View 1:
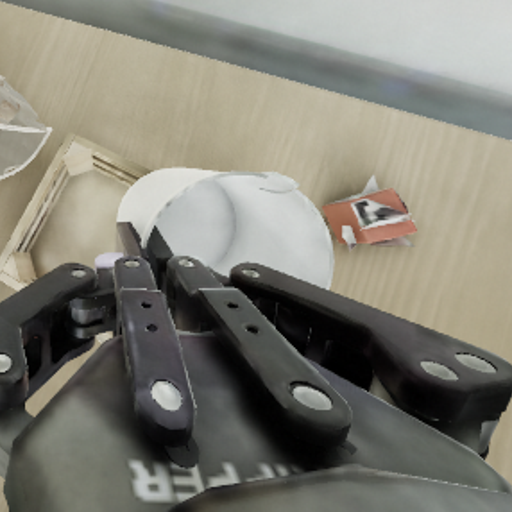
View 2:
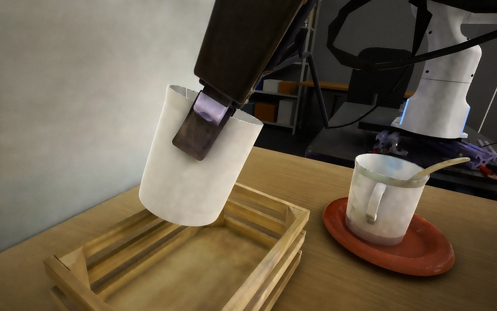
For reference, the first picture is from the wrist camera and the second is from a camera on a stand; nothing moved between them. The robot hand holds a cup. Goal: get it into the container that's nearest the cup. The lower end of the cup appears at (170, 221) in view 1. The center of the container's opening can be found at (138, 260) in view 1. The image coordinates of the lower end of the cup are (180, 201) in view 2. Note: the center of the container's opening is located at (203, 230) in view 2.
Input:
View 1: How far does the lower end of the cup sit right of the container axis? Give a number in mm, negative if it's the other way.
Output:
18.9

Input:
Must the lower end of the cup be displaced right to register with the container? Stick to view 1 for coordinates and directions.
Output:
No

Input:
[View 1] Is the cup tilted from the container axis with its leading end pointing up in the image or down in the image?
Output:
Up

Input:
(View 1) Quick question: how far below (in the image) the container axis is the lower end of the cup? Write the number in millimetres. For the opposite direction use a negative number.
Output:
-22.8

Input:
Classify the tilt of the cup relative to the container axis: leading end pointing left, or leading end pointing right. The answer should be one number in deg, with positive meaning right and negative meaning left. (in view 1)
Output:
-6.2

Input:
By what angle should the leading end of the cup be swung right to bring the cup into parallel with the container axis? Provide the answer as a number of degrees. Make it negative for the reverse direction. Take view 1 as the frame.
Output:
6.2
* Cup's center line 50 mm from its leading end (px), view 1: (202, 244)
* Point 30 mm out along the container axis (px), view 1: (143, 260)
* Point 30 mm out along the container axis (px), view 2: (204, 195)
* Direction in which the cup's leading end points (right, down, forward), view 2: [-0.39, 0.89, 0.24]
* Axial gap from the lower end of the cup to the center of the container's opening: 10.9 mm
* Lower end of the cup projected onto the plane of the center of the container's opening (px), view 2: (181, 213)
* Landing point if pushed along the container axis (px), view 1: (167, 223)

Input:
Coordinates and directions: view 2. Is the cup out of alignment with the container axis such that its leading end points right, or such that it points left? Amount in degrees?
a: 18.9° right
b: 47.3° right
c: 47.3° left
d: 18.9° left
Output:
d

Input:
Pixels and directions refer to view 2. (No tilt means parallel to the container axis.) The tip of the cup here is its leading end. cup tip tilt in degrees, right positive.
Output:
-18.9

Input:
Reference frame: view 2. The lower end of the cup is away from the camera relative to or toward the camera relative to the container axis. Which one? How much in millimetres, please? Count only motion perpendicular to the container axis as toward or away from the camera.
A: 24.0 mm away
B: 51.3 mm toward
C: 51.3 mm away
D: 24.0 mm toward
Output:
A

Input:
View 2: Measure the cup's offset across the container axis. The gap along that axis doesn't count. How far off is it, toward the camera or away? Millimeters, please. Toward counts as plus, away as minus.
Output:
-24.0 mm

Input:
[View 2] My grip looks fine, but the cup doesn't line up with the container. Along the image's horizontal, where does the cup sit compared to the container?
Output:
To the left of it.
